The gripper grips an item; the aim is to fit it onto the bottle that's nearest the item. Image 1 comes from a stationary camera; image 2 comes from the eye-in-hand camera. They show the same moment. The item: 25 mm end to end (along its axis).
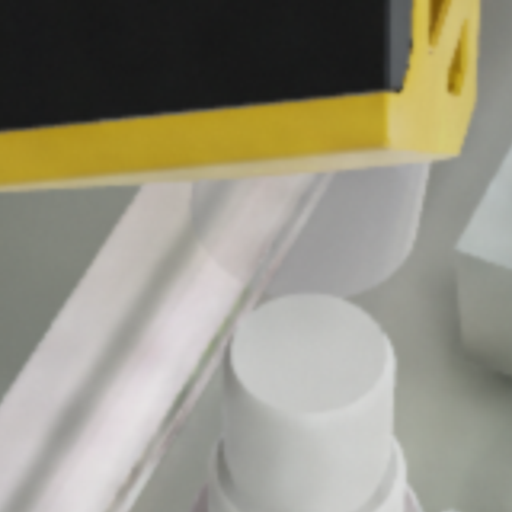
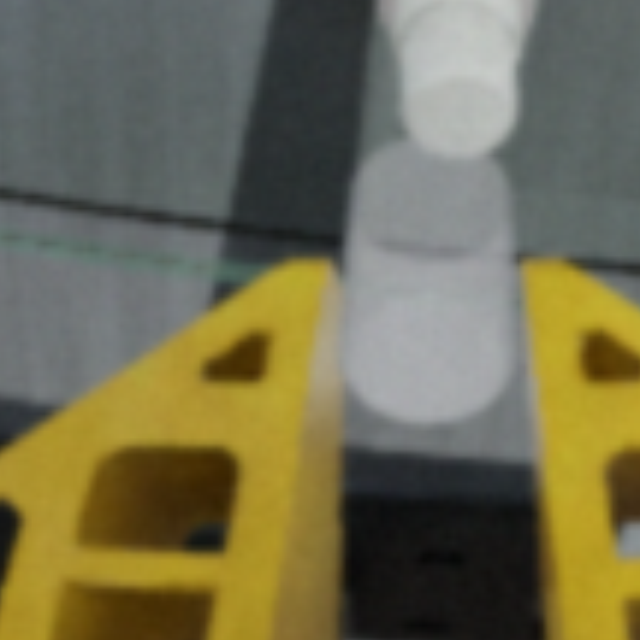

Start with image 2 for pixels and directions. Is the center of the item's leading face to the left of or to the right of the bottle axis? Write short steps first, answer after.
Leading end at [431, 201], bottle at [458, 117]
Gap along the axis ≈ 11.9 mm
Pushed straight on, it lands at [433, 128]
Its miss has a component of 24.8 px to the left
Scale that way ≈ 9.26 px/mm
Offset = 24.8 / 9.26 = 2.7 mm
So: Left

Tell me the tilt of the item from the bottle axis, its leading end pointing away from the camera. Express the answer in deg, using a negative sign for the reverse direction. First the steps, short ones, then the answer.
Leading end at [431, 201]
20 mm back along its center line: [427, 331]
If it were straight, that would be at [426, 346]
The difference has a component of 14.6 px nearer to the camera
At about 7.18 px/mm, that's 14.6 / 7.18 = 2.0 mm
Its tail end leans asin(2.0 / 20) = 6° that way, so its leading end points further from the camera
So: +6

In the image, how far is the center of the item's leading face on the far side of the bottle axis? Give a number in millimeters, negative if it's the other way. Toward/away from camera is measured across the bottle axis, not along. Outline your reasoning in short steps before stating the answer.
Image 2: leading end at [431, 201], bottle at [458, 117]
Image 1: leading end at [303, 211], bottle at [309, 351]
Let g be the gap along the axis, d the offset away from image 2's camera, and s the offset to the right in image 2
s ≈ -2.7 mm
In image 2 it looks 8.7 mm out along the axis: 0.63 g + 0.78 d + 0.01 s = 8.7
In image 1 it looks -0.7 mm across the axis (right is positive): -0.96 d - 0.28 s = -0.7
Solving: g = 12.0 mm, d = 1.5 mm
So: +1.5

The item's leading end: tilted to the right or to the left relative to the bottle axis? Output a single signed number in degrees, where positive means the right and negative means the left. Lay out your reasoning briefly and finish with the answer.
Leading end at [431, 201]
20 mm back along its center line: [427, 331]
If it were straight, that would be at [426, 346]
The difference has a component of 0.9 px to the right
At about 11.13 px/mm, that's 0.9 / 11.13 = 0.1 mm
Its tail end leans asin(0.1 / 20) = 0° that way
So: 0
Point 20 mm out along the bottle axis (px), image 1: [315, 165]
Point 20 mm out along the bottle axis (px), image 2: [457, 246]
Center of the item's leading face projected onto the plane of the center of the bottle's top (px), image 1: [300, 320]

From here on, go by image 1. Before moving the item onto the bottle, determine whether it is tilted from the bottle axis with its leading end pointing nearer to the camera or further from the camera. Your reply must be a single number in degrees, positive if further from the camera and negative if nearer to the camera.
+2

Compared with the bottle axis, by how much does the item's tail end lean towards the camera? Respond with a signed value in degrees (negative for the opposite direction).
+2

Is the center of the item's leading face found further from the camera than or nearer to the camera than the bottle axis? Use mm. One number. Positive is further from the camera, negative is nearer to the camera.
+3.0
